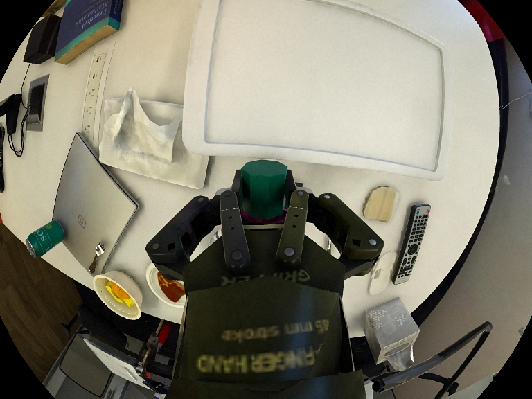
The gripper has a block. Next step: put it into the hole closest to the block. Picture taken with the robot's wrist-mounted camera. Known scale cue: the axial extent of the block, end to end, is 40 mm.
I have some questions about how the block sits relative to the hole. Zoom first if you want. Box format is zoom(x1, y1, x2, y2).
zoom(200, 140, 300, 240)
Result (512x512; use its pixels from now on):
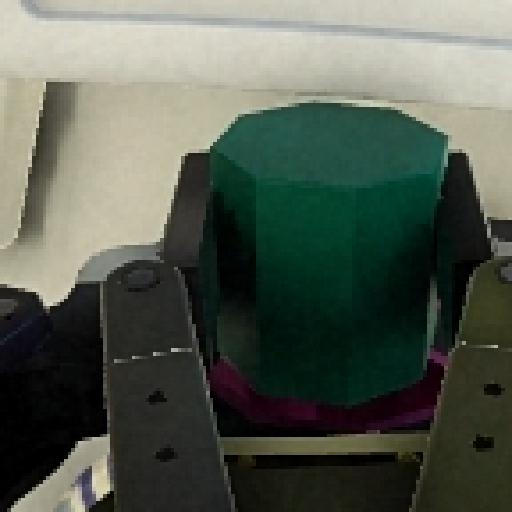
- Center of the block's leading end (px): (327, 344)
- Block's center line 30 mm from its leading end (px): (331, 193)
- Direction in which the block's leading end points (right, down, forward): [-0.02, 0.86, 0.51]
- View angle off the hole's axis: 67°
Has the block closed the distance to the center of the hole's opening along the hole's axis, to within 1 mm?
No
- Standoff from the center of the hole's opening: 8 mm
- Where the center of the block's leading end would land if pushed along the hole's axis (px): (327, 383)
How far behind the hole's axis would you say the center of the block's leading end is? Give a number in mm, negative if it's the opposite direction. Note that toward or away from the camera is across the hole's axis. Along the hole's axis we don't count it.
-4
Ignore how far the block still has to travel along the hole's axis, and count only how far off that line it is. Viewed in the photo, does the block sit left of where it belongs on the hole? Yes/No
Yes
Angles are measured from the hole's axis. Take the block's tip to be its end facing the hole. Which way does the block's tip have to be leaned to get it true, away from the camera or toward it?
Toward
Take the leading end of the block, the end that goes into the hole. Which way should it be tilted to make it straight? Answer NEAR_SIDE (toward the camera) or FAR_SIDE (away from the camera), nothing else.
NEAR_SIDE
